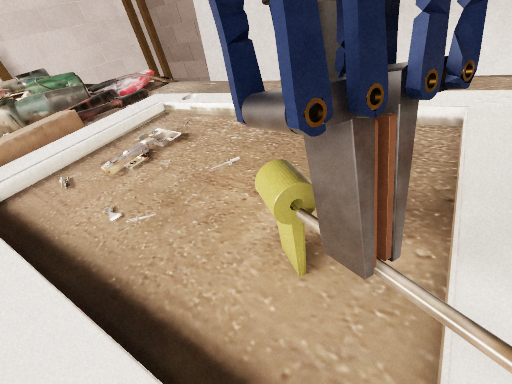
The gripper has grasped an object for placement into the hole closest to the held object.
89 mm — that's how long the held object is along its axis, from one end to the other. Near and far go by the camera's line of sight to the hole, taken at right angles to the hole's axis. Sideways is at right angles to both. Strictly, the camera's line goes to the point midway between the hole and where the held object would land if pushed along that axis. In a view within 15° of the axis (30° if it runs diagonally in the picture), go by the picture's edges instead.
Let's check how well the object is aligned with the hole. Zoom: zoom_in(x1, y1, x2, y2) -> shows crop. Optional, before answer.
zoom_in(250, 180, 350, 280)
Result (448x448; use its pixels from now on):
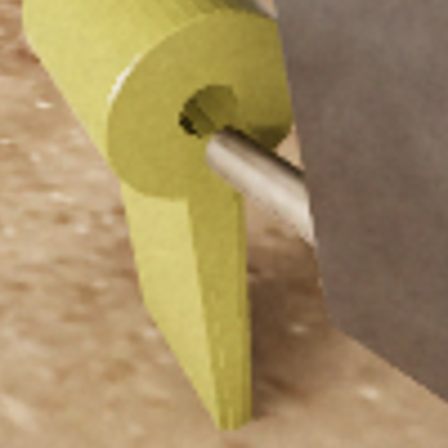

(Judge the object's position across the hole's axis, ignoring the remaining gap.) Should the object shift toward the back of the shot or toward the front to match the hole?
Toward the front

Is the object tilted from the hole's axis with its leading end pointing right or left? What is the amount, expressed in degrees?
Left, 13°

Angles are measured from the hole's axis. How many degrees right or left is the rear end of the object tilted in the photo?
13° right.

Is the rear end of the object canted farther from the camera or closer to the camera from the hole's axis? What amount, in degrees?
0°

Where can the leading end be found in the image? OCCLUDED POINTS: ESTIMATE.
(222, 148)

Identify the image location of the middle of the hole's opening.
(208, 110)

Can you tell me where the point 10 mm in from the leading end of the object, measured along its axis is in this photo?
(280, 187)

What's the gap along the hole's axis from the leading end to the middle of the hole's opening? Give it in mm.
1.3 mm

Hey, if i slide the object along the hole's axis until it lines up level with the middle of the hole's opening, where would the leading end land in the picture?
(217, 141)
